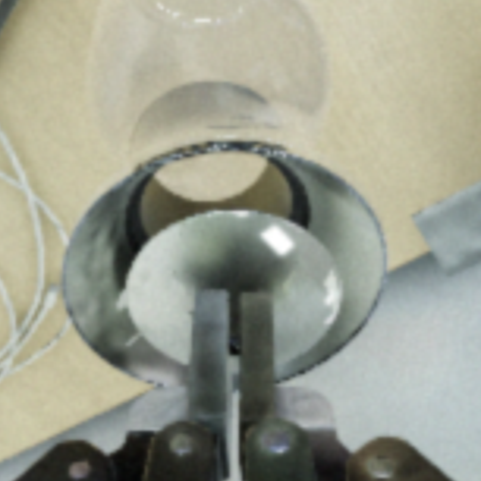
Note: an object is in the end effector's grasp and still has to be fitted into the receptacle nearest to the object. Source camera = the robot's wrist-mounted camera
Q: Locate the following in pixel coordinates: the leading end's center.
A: (233,278)
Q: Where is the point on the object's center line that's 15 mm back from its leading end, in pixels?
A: (234,321)
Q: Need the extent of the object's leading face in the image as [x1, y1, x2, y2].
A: [142, 204, 324, 342]
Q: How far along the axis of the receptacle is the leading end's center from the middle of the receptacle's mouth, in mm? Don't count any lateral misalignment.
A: 2.3 mm
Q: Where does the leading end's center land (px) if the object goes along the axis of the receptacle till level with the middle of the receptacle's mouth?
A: (232,272)
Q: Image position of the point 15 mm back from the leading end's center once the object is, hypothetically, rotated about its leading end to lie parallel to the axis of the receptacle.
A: (238,322)
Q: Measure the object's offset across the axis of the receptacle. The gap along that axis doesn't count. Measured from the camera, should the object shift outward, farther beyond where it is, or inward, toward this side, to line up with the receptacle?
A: Outward
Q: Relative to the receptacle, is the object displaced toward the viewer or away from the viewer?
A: Toward the viewer
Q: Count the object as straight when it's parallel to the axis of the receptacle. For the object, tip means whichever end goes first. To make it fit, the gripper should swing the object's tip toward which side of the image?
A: Left
